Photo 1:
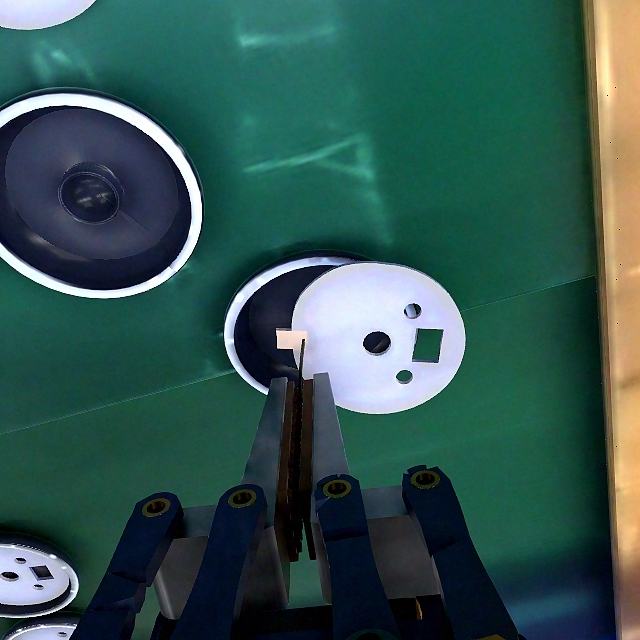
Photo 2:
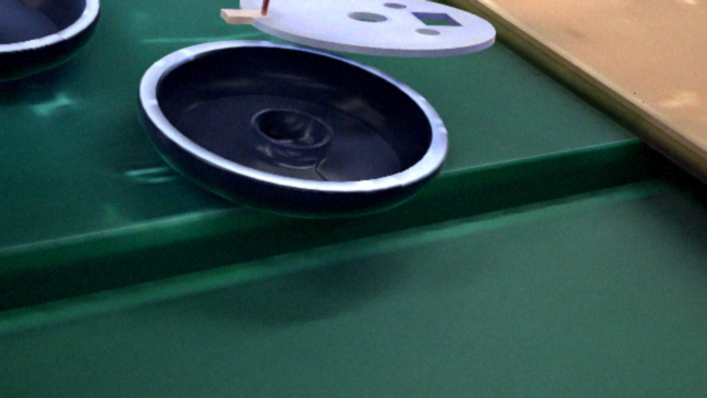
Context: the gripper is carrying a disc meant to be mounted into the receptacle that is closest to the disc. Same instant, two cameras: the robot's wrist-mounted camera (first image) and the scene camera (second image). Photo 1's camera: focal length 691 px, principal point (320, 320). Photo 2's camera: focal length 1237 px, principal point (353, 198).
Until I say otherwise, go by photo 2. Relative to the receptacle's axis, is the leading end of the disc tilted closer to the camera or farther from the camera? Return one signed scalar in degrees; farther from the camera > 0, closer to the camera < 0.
-9
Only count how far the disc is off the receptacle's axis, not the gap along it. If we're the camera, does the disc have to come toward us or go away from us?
toward us
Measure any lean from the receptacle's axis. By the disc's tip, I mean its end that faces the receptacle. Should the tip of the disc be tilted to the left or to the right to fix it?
The tip should be tilted to the left.
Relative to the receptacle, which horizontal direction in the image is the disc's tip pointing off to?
Right
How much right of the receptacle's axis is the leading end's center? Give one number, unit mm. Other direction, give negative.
+10
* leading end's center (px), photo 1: (370, 342)
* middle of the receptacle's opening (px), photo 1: (321, 337)
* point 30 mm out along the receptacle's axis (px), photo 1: (328, 399)
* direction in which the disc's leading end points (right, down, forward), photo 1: [-0.02, -0.47, 0.88]
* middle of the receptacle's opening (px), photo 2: (296, 108)
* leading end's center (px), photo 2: (358, 24)
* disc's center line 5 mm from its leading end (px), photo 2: (360, 1)
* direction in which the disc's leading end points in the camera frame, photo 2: [-0.09, 0.93, 0.36]
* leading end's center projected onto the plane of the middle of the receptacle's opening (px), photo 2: (344, 88)
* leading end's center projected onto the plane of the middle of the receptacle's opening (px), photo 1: (364, 311)
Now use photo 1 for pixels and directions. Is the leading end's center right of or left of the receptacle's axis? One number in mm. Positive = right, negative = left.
+15
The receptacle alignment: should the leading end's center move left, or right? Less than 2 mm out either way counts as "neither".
left
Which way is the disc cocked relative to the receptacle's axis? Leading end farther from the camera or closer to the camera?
farther
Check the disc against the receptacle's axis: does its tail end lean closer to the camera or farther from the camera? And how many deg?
closer, 11 degrees
